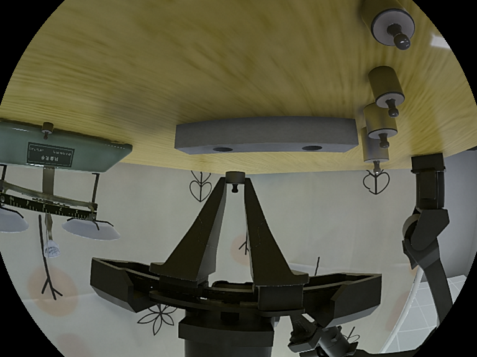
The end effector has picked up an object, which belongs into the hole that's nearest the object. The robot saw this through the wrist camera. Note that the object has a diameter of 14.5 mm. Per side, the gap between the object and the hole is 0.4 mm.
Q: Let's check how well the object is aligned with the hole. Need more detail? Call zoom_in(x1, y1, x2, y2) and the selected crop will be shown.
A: zoom_in(190, 120, 290, 220)
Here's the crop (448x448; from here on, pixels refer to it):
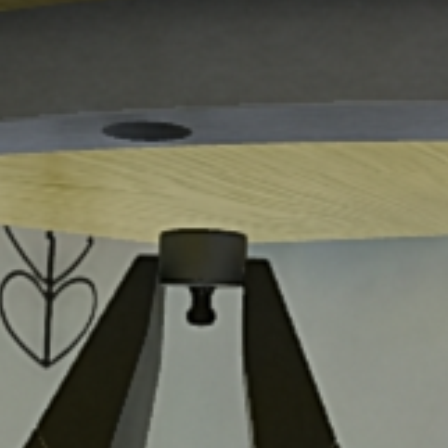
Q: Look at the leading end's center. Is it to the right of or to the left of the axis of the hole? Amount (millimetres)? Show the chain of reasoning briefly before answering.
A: Leading end at [203, 233], hole at [147, 132]
Gap along the axis ≈ 17.2 mm
Pushed straight in, it lands at [205, 130]
Its miss has a component of 58.0 px to the right
Scale that way ≈ 5.99 px/mm
Offset = 58.0 / 5.99 = 9.7 mm
Answer: 9.7 mm right
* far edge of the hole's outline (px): [148, 141]
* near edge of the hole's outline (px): [145, 121]
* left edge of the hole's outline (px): [101, 131]
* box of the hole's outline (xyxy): [101, 121, 192, 141]
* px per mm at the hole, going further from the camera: 1.3
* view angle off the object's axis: 83°
